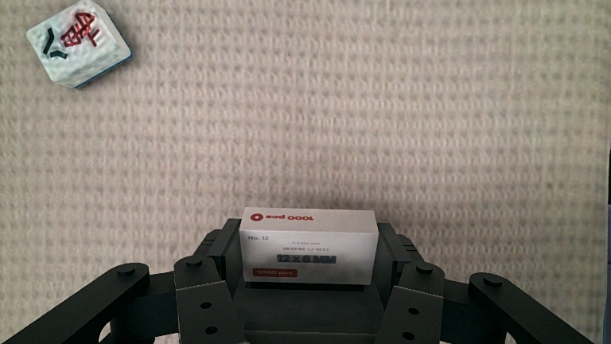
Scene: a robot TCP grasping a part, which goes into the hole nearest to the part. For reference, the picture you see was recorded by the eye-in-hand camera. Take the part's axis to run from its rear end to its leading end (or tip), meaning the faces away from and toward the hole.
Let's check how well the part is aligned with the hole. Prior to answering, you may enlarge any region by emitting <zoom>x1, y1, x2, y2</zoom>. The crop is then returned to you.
<zoom>180, 114, 410, 344</zoom>
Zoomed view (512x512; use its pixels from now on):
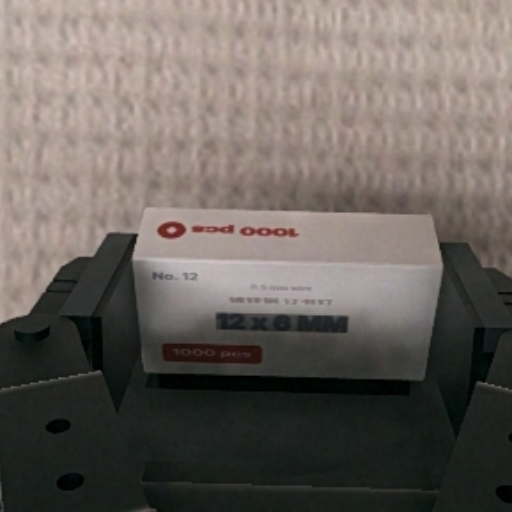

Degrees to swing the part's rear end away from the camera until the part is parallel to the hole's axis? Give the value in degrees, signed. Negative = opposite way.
16

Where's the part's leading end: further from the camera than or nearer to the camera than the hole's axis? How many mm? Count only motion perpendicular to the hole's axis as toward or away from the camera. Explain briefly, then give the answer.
Leading end at [284, 348], hole at [284, 369]
Gap along the axis ≈ 7.2 mm
Pushed straight in, it lands at [283, 379]
Its miss has a component of 9.7 px nearer to the camera
Scale that way ≈ 2.77 px/mm
Offset = 9.7 / 2.77 = 3.5 mm
Answer: 3.5 mm nearer

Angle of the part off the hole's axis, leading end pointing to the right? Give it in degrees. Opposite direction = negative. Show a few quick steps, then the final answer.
Leading end at [284, 348]
20 mm back along its center line: [286, 275]
If it were straight, that would be at [286, 259]
The difference has a component of 0.5 px to the right
At about 5.15 px/mm, that's 0.5 / 5.15 = 0.1 mm
Its rear end leans asin(0.1 / 20) = 0° that way
Answer: 0
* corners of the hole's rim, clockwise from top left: [157, 344], [412, 351], [424, 396], [144, 388]
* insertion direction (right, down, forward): [-0.02, 0.96, 0.28]
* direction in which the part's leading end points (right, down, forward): [-0.02, 0.85, 0.53]
